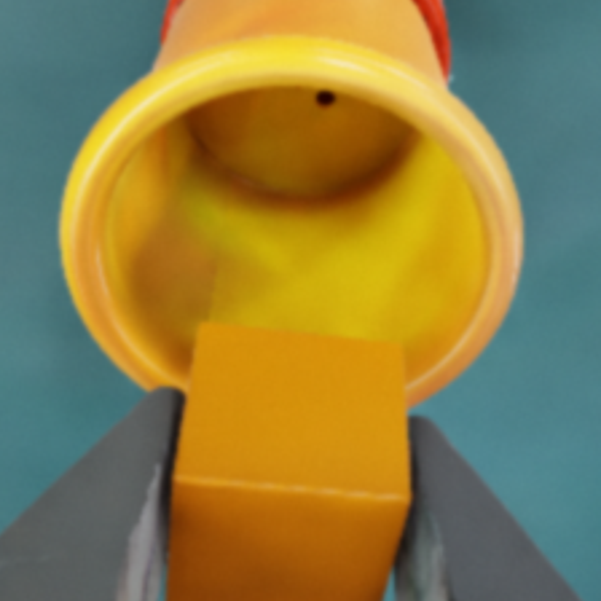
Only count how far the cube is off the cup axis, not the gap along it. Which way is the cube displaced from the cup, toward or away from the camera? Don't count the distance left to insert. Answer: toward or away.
away
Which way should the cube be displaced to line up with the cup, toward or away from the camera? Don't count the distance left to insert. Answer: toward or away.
toward
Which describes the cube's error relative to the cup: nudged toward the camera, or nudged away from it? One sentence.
It's nudged away from the camera.
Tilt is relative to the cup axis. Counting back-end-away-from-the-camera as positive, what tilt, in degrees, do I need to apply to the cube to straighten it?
-5 degrees
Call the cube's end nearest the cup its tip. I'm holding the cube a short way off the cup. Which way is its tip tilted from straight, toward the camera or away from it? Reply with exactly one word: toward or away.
toward
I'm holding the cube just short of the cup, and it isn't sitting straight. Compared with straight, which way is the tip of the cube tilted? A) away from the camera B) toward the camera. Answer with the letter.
B
